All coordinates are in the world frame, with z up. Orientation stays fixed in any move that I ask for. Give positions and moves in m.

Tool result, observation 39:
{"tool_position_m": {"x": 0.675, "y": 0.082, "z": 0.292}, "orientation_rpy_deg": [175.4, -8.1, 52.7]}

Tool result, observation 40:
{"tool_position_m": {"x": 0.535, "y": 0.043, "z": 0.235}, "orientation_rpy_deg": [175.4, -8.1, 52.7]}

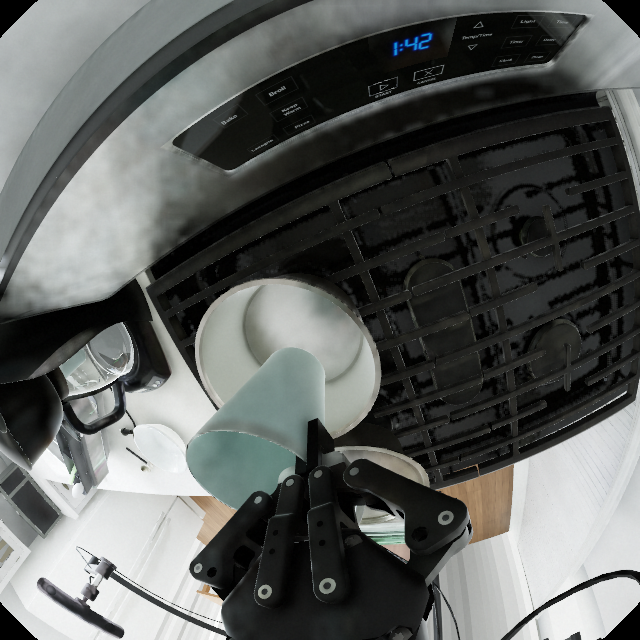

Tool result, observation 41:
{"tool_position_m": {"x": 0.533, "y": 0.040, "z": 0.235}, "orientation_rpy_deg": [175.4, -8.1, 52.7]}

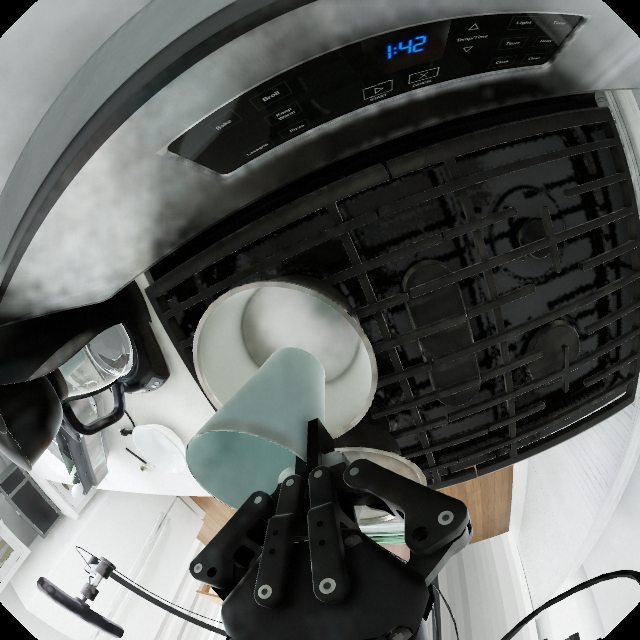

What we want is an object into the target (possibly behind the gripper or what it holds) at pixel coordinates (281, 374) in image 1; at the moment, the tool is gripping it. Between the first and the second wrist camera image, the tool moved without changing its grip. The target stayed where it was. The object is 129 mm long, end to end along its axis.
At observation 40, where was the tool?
{"x": 0.535, "y": 0.043, "z": 0.235}
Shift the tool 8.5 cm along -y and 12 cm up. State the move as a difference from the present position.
{"x": 0.000, "y": -0.085, "z": 0.120}
